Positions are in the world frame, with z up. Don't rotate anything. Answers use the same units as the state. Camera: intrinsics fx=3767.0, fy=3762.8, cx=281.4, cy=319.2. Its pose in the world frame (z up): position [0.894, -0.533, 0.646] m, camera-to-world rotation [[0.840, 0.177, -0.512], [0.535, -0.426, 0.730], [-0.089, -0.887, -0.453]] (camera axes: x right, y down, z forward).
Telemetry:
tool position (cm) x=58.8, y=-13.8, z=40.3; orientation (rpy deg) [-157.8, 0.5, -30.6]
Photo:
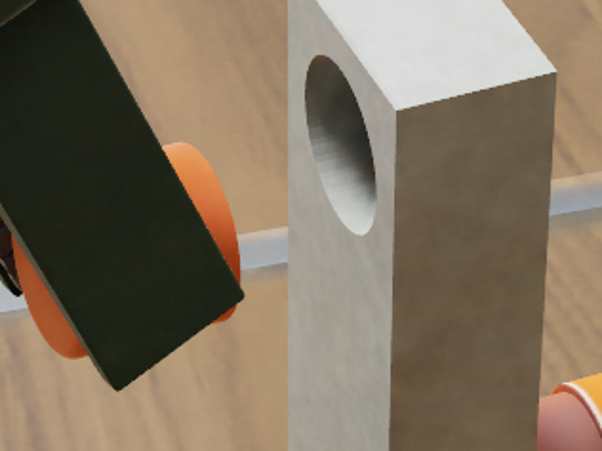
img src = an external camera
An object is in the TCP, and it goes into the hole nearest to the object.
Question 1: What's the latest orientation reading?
[-157.8, 0.5, -30.6]
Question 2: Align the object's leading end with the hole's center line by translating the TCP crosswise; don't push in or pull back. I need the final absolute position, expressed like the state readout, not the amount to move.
x=58.1, y=-13.3, z=40.7
